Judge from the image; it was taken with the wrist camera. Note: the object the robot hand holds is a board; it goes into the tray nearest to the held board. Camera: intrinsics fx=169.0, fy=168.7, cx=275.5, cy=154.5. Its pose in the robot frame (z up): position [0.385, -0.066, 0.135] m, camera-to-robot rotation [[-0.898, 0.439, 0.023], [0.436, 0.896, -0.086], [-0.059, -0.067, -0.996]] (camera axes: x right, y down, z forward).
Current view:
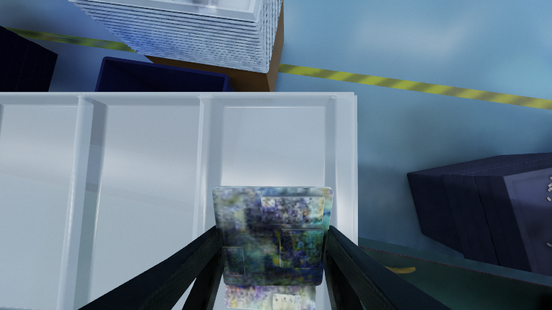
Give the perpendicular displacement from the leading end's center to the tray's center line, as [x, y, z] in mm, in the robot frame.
[1.8, -6.2, 0.0]

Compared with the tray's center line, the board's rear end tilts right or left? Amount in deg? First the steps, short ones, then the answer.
Leading end at [272, 240]
10 mm back along its center line: [272, 257]
If it were straight, that would be at [271, 249]
The difference has a component of 3.0 px right
At about 2.1 px/mm, that's 3.0 / 2.1 = 1.4 mm
Its rear end leans asin(1.4 / 10) = 8° that way, so its leading end points left
Answer: Right, 8°

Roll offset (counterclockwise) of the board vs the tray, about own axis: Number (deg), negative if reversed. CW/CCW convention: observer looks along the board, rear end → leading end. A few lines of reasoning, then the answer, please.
Across its leading end, its midline runs from [218, 240] to [326, 240]
Matched to the tray, that would run from [218, 240] to [326, 241]
So it's rolled about 1° counterclockwise
Answer: 1

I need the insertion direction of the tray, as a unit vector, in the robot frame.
[0.00, 0.00, -1.00]

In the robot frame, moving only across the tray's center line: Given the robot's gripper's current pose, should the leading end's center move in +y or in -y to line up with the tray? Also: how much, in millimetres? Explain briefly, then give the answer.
Move right ≈ -5.3 mm, along [-0.77, 0.64, 0.00]
Move away from the camera ≈ -3.6 mm, along [0.64, 0.77, 0.00]
y: -5.3 × 0.64 + -3.6 × 0.77 = -6.2 mm
Answer: -y, 6.2 mm

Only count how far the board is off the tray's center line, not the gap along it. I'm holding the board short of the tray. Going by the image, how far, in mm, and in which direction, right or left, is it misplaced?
5.3 mm, right

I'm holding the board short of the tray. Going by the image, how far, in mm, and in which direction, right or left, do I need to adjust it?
5.3 mm, left

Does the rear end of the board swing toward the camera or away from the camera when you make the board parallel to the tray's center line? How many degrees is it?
Toward, 21°

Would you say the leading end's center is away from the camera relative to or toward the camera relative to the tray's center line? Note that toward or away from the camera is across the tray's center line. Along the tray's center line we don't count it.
Away

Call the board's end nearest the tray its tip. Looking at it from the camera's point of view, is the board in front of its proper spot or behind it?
behind
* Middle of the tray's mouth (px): [268, 218]
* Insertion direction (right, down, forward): [0.06, 0.07, 1.00]
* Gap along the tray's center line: 21.4 mm
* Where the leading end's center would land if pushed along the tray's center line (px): [275, 226]
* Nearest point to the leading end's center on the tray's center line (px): [264, 231]
